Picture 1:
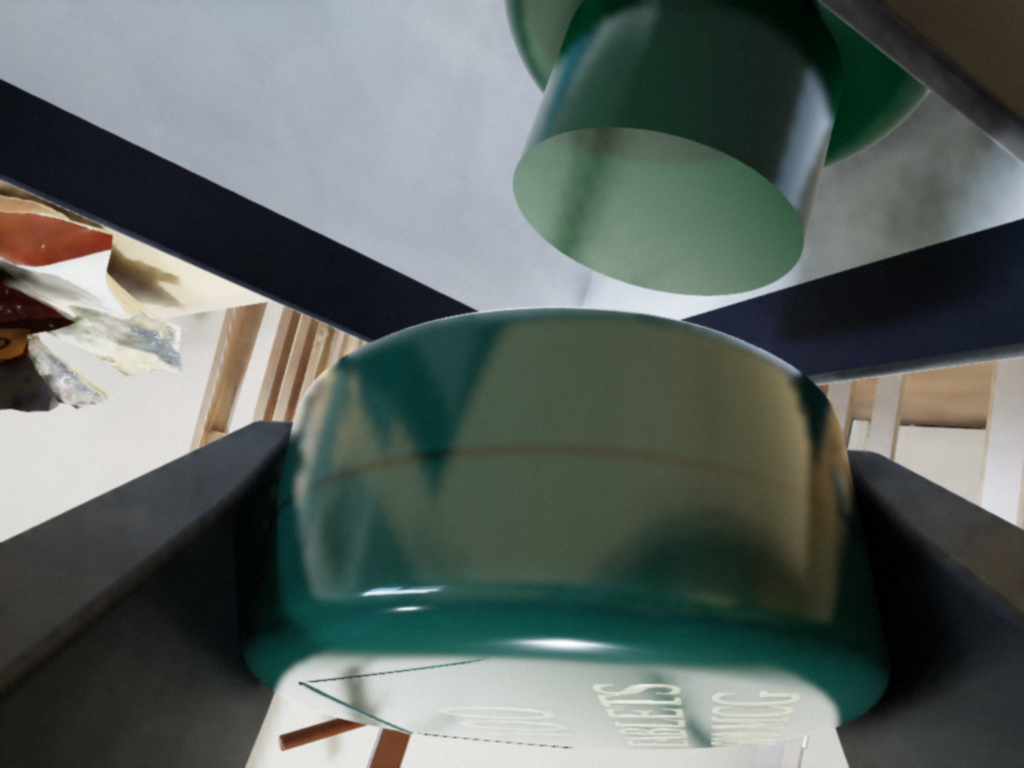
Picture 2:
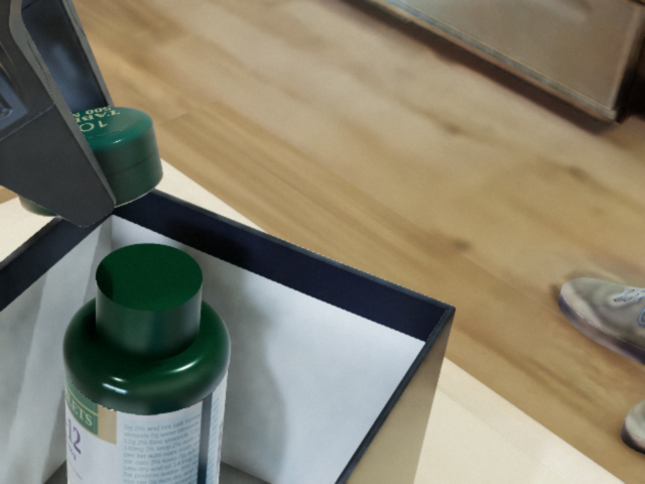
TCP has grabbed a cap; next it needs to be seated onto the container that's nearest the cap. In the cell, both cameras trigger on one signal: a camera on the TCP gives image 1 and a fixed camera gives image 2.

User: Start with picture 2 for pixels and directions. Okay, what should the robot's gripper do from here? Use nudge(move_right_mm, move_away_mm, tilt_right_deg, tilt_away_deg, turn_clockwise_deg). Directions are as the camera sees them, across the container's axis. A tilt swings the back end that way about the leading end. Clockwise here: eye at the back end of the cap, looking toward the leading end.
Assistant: nudge(16.1, -0.2, 13, -17, 0)
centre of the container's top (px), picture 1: (651, 224)
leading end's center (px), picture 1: (561, 458)
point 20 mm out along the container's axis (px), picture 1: (597, 396)
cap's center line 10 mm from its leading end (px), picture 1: (558, 589)
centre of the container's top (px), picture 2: (149, 275)
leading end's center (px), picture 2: (93, 189)
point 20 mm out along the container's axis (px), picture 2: (151, 221)
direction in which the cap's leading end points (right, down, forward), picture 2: [0.15, 0.91, 0.39]
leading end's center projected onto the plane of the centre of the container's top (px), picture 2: (93, 275)
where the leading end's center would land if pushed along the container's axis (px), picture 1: (666, 129)
